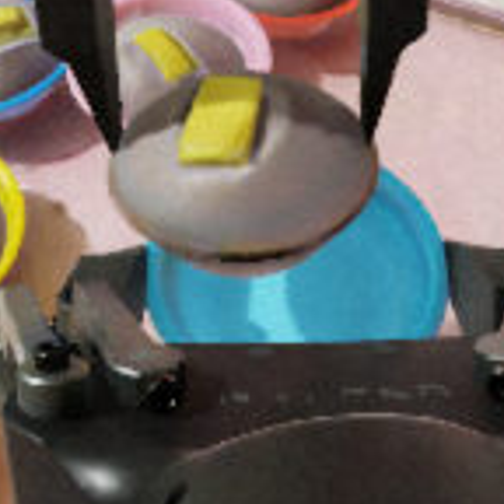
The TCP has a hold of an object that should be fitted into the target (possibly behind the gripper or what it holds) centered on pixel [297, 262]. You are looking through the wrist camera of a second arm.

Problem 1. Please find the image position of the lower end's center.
(248, 216)
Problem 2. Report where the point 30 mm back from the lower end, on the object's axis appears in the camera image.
(240, 119)
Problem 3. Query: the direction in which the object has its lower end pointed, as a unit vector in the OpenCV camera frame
[0.02, 0.83, 0.55]
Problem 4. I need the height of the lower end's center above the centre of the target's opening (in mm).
9.3 mm
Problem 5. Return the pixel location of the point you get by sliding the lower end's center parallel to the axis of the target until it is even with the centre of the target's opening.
(249, 237)
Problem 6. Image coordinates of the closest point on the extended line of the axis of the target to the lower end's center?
(299, 243)
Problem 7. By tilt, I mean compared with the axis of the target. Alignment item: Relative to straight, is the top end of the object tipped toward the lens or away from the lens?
The top end is tipped 12° away from the lens.
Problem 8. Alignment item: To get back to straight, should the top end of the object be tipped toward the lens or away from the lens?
The top end should be tipped 12° toward the lens.
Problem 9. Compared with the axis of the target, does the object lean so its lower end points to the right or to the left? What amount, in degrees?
right, 4°
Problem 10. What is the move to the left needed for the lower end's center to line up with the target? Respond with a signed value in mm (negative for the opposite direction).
-12.2
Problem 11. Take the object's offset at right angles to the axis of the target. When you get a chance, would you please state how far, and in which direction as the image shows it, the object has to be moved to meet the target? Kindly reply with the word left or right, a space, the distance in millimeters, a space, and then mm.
right 12.2 mm
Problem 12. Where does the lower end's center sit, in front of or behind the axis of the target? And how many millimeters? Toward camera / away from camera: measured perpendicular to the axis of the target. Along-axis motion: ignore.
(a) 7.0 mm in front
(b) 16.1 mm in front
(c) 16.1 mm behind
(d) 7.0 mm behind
d
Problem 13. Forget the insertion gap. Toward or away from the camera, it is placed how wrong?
Too far away from the camera
